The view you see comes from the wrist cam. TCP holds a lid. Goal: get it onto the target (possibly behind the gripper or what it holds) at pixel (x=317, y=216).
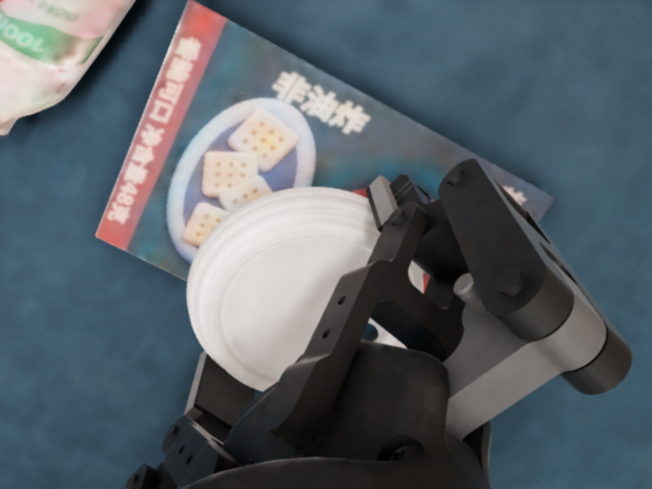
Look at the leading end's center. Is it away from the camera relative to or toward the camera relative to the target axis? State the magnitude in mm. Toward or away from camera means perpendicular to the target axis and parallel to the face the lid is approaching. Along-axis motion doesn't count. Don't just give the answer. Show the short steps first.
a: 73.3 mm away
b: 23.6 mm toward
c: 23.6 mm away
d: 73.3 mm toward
Leading end at [307, 294], target at [317, 216]
Gap along the axis ≈ 19.3 mm
Pushed straight on, it lands at [311, 276]
Its miss has a component of 59.4 px away from the camera
Scale that way ≈ 2.52 px/mm
Offset = 59.4 / 2.52 = 23.6 mm
Answer: c
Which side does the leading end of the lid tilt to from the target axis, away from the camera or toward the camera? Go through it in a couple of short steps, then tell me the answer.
Leading end at [307, 294]
10 mm back along its center line: [310, 311]
If it were straight, that would be at [305, 305]
The difference has a component of 5.5 px away from the camera
At about 2.76 px/mm, that's 5.5 / 2.76 = 2.0 mm
Its rear end leans asin(2.0 / 10) = 12° that way, so its leading end points toward the camera
Answer: toward
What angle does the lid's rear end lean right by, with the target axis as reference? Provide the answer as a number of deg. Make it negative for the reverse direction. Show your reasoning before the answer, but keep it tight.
Leading end at [307, 294]
10 mm back along its center line: [310, 311]
If it were straight, that would be at [305, 305]
The difference has a component of 6.9 px right
At about 2.97 px/mm, that's 6.9 / 2.97 = 2.3 mm
Its rear end leans asin(2.3 / 10) = 13° that way, so its leading end points left
Answer: 13
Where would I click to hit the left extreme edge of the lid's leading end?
[187, 283]
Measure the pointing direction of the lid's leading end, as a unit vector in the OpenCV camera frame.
[-0.14, -0.50, 0.85]
